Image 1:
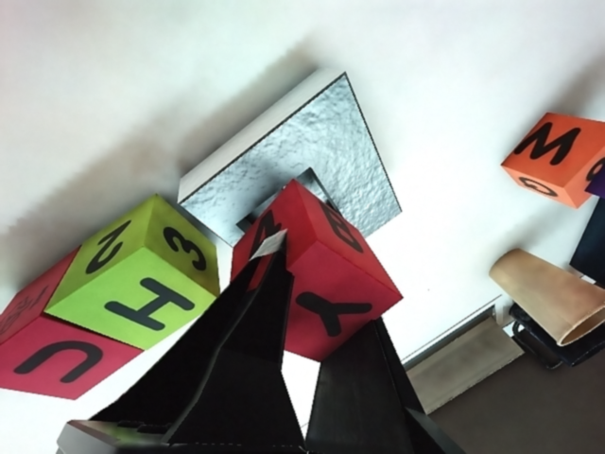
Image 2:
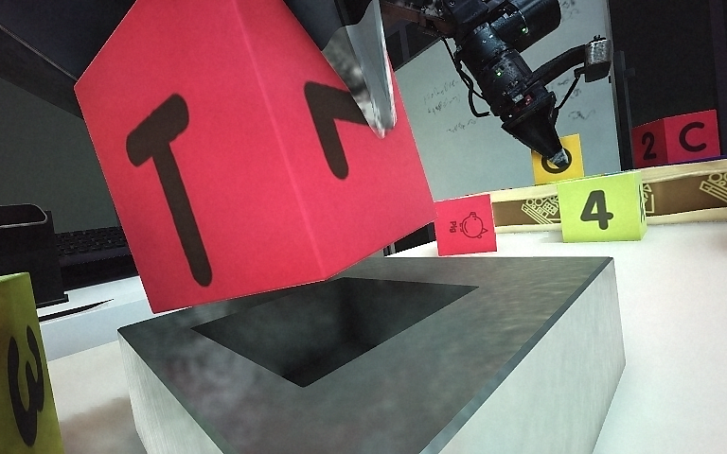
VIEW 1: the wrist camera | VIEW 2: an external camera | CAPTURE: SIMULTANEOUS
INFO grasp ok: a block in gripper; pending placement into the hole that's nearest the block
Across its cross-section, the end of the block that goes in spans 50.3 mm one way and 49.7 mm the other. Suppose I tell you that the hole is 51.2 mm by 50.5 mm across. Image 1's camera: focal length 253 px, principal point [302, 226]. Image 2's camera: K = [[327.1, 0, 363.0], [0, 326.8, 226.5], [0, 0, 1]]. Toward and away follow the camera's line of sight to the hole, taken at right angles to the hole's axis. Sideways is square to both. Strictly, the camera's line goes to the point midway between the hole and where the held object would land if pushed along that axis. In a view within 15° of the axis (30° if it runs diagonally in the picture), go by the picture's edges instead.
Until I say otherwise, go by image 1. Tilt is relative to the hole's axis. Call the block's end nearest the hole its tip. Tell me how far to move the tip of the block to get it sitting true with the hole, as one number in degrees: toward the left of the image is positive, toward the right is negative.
7°
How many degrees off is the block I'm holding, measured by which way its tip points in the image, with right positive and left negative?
7°
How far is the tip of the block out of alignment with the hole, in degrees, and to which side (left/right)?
7 degrees, right
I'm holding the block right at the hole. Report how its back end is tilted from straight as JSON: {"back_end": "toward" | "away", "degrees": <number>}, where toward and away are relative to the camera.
{"back_end": "toward", "degrees": 6}
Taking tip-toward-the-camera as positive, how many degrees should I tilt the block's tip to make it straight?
6 degrees
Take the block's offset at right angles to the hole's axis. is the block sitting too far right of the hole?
no
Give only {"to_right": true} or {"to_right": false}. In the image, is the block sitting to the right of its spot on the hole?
{"to_right": false}
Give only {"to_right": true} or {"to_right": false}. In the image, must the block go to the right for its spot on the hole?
{"to_right": true}
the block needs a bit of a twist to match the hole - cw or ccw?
cw
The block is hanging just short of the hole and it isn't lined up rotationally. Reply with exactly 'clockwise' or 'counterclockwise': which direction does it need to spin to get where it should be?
clockwise
